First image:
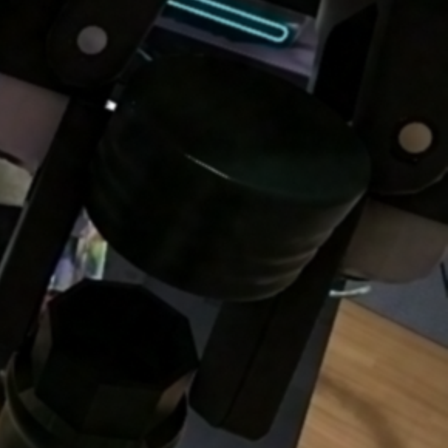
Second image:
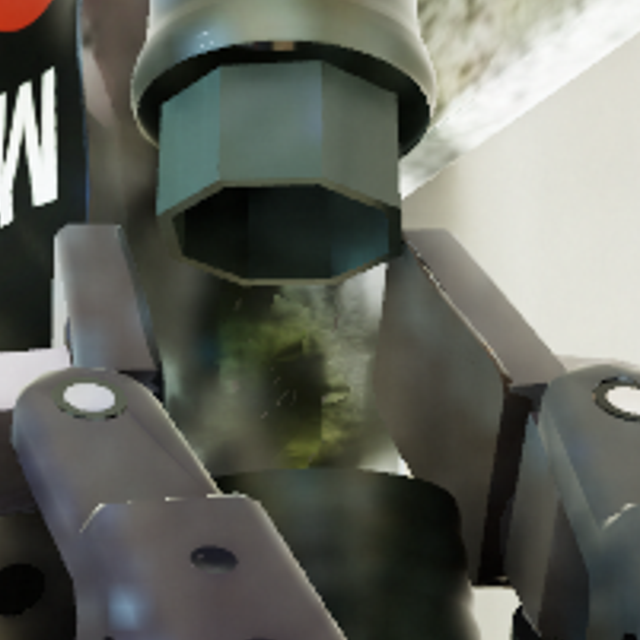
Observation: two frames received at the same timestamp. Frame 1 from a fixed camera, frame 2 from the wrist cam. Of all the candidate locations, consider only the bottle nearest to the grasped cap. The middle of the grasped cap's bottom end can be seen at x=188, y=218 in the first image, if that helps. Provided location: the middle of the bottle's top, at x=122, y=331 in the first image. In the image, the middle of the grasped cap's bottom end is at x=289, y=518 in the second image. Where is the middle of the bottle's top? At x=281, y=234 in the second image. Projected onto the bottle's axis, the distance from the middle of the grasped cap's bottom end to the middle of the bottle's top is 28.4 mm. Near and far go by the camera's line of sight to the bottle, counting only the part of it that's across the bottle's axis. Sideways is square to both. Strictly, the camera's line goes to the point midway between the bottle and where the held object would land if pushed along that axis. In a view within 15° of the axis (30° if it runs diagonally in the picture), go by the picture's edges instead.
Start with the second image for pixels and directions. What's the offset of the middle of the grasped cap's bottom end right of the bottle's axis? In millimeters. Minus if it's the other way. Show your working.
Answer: Leading end at x=289, y=518, bottle at x=281, y=234
Gap along the axis ≈ 28.4 mm
Pushed straight on, it lands at x=289, y=253
Its miss has a component of 8.1 px right
Scale that way ≈ 9.87 px/mm
Offset = 8.1 / 9.87 = 0.8 mm
Answer: 0.8

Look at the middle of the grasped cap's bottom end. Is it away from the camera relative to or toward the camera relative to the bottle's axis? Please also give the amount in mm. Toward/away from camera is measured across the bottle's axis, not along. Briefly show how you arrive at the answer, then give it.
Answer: The second image: leading end at x=289, y=518, bottle at x=281, y=234
The first image: leading end at x=188, y=218, bottle at x=122, y=331
Let g be the gap along the axis, d the offset away from the second image's camera, and s the offset to the right in the second image
s ≈ 0.8 mm
In the second image it looks 27.1 mm out along the axis: 0.89 g + 0.46 d = 27.1
In the first image it looks 18.1 mm out along the axis: 0.73 g - 0.65 d + 0.22 s = 18.1
Solving: g = 28.3 mm, d = 4.2 mm
Answer: Away, 4.2 mm
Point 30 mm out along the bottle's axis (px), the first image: x=183, y=190
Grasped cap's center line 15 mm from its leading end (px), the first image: x=241, y=133
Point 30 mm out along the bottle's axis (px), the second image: x=280, y=521
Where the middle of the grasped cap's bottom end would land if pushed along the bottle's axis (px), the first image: x=128, y=350
